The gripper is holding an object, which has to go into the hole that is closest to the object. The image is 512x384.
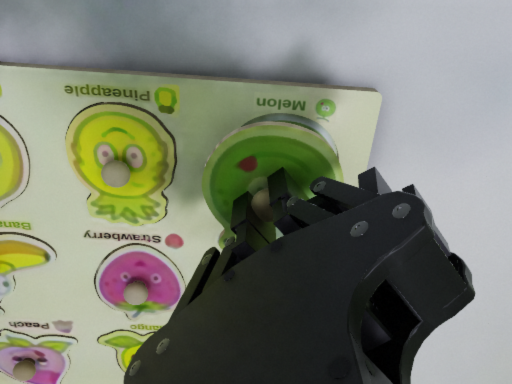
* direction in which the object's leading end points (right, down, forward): [0.00, -0.48, 0.87]
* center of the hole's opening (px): [280, 178]
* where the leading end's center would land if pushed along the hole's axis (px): [269, 161]
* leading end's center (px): [272, 198]

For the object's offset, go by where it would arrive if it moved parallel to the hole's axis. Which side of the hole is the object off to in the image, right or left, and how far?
Left, 4.3 mm

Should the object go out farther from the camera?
Yes

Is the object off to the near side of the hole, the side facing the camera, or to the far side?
near

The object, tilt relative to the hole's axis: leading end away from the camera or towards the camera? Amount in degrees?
towards, 1 deg
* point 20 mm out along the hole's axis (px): [283, 198]
